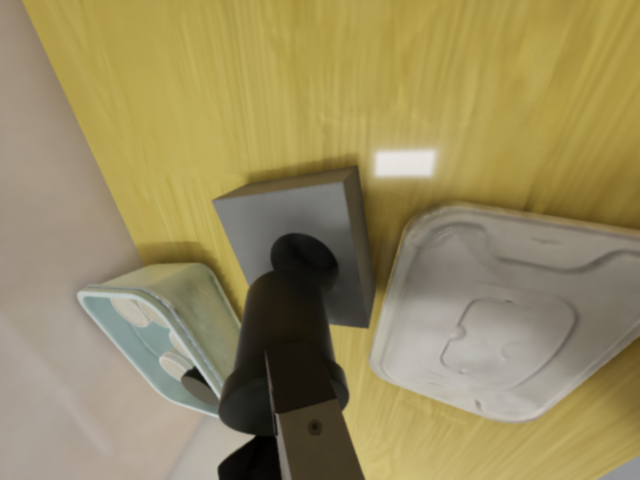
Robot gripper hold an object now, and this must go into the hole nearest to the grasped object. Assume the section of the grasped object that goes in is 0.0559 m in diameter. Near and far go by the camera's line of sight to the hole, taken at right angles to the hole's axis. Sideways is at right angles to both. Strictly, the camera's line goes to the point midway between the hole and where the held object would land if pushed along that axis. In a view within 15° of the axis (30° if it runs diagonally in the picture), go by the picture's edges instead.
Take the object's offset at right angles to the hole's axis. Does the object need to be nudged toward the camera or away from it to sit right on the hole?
Toward it
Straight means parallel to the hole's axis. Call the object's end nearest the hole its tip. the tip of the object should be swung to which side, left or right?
right
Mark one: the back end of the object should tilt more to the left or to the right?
left
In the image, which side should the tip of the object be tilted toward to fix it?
Right
